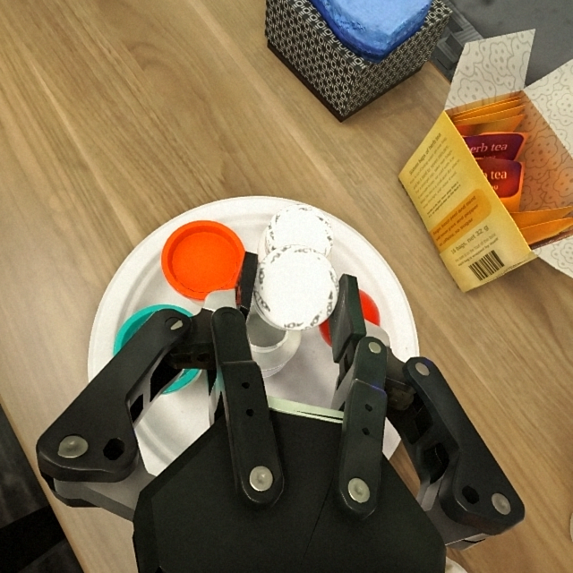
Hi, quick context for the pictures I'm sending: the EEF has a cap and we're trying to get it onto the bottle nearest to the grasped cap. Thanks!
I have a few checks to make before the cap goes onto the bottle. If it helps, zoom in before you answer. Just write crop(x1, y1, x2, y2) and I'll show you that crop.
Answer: crop(190, 200, 380, 390)
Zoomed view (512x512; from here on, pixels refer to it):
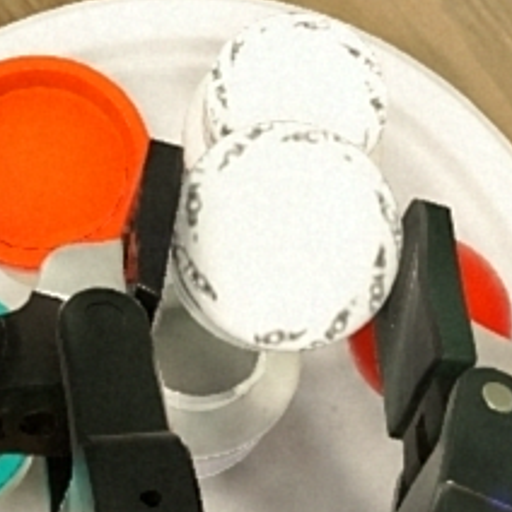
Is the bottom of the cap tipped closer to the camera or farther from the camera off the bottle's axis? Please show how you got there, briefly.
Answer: Bottom at (269, 247)
10 mm back along its center line: (281, 239)
If it were straight, that would be at (277, 230)
The difference has a component of 7.5 px closer to the camera
At about 5.49 px/mm, that's 7.5 / 5.49 = 1.4 mm
Its upper end leans asin(1.4 / 10) = 8° that way, so its bottom points farther from the camera
Answer: Farther
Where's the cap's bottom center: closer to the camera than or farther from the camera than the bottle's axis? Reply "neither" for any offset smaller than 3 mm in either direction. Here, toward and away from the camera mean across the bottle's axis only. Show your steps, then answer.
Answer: Bottom at (269, 247), bottle at (201, 324)
Gap along the axis ≈ 19.1 mm
Pushed straight on, it lands at (258, 275)
Its miss has a component of 65.7 px farther from the camera
Scale that way ≈ 4.94 px/mm
Offset = 65.7 / 4.94 = 13.3 mm
Answer: Farther
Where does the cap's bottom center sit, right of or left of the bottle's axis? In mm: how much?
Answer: 7.1 mm right
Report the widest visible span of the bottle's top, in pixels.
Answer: 159
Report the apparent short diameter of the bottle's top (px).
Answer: 154
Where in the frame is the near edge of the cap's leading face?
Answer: (232, 345)
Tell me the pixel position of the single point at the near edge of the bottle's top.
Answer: (173, 400)
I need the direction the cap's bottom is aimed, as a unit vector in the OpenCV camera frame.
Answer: [-0.19, 0.13, 0.97]
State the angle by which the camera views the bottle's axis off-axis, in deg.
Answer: 13
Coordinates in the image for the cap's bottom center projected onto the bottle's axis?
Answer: (208, 300)
